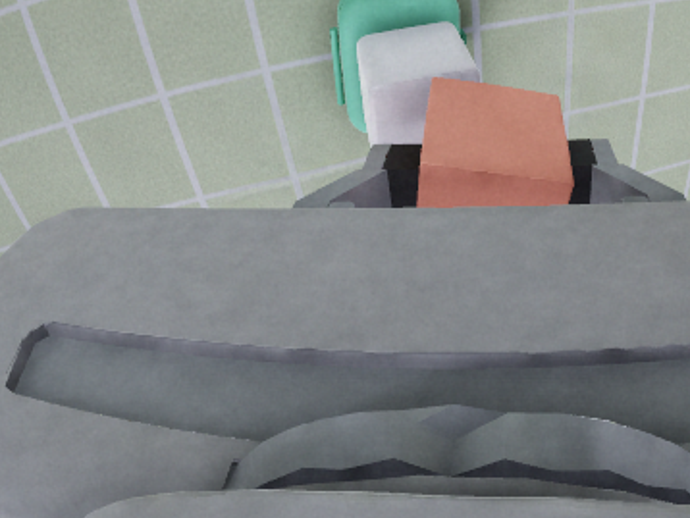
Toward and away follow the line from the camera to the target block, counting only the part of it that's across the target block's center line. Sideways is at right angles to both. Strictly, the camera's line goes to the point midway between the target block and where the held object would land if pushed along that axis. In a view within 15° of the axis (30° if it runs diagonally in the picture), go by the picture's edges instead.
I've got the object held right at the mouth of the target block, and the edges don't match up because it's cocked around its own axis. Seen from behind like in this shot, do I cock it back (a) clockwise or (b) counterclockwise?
b
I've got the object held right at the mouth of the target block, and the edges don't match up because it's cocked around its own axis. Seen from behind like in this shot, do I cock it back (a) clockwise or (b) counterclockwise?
b
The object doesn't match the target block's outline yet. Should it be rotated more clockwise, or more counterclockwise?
It should be rotated more counterclockwise.
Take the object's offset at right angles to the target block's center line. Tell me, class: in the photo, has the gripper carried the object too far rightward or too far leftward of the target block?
It has carried it too far rightward.
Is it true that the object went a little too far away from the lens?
Yes
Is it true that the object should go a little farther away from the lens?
No
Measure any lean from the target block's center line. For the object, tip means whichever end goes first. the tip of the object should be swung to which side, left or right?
left
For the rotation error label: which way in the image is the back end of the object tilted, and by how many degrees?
Left, 21°
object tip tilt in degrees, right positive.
21
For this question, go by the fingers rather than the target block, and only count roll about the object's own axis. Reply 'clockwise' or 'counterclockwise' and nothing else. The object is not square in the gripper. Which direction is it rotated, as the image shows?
clockwise
